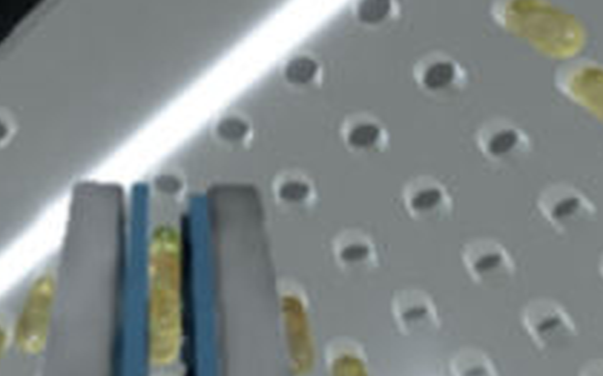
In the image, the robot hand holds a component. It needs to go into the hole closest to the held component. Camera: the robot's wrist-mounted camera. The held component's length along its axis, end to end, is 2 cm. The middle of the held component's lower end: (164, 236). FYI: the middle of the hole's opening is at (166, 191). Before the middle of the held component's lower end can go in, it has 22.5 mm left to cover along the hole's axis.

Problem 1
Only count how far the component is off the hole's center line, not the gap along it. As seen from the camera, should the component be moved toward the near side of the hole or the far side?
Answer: far

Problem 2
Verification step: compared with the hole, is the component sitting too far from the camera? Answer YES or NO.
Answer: NO

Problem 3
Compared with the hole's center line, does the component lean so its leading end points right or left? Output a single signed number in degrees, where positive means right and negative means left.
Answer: -4.6

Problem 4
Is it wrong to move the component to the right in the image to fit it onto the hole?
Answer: Yes

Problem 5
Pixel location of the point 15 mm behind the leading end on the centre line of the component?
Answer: (165, 301)

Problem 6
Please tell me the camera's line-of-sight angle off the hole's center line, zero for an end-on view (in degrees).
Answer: 27.0 degrees

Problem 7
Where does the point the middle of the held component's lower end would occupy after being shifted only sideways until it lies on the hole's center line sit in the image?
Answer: (154, 263)

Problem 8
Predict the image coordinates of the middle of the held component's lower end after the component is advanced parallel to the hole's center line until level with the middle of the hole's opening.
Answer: (175, 168)

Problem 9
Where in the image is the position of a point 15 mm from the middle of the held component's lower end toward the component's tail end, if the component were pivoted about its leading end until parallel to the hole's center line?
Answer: (155, 299)
